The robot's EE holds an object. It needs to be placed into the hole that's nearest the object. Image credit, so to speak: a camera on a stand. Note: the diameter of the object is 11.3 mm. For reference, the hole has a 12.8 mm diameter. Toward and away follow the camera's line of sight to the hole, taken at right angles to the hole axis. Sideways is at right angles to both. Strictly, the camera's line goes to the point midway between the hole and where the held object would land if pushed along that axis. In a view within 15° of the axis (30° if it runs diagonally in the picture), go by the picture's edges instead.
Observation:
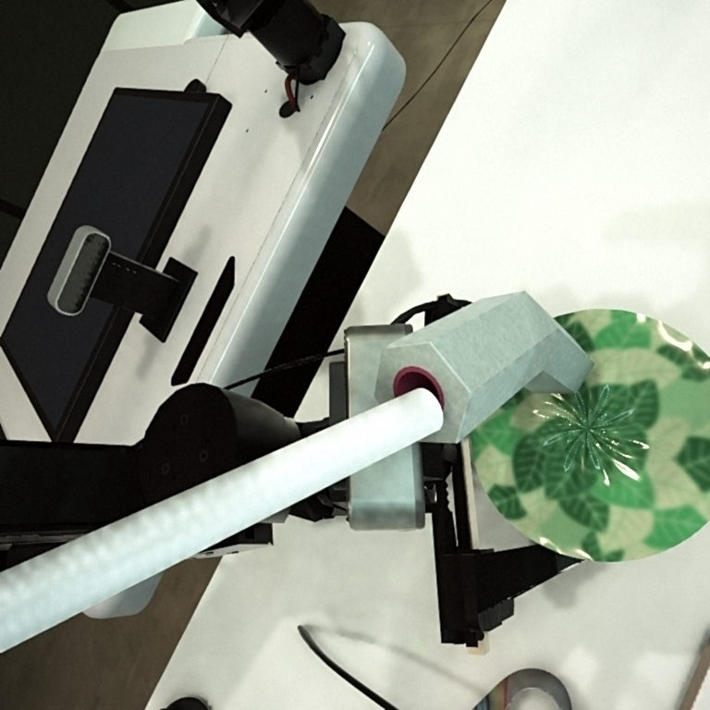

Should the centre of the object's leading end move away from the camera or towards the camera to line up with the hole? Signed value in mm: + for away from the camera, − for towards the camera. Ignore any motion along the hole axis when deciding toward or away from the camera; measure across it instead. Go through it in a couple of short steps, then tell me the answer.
Leading end at (426, 409), hole at (417, 395)
Gap along the axis ≈ 3.9 mm
Pushed straight in, it lands at (435, 403)
Its miss has a component of 9.2 px towards the camera
Scale that way ≈ 2.95 px/mm
Offset = 9.2 / 2.95 = 3.1 mm
Answer: 3.1

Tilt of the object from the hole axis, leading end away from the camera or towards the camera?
towards

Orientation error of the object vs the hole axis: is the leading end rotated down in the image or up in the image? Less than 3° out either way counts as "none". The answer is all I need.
down

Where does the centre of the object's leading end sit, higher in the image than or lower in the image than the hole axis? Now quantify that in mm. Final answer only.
4.3 mm lower

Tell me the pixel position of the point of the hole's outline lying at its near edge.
(433, 383)

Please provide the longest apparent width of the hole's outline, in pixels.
50

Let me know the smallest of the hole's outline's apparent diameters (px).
37

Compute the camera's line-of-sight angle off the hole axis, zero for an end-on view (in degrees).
42

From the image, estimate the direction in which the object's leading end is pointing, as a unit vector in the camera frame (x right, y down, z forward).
[0.81, -0.30, 0.50]

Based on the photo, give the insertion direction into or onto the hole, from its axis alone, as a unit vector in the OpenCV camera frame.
[0.64, -0.31, 0.70]

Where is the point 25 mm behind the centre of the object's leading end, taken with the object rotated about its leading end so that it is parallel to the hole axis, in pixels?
(362, 455)
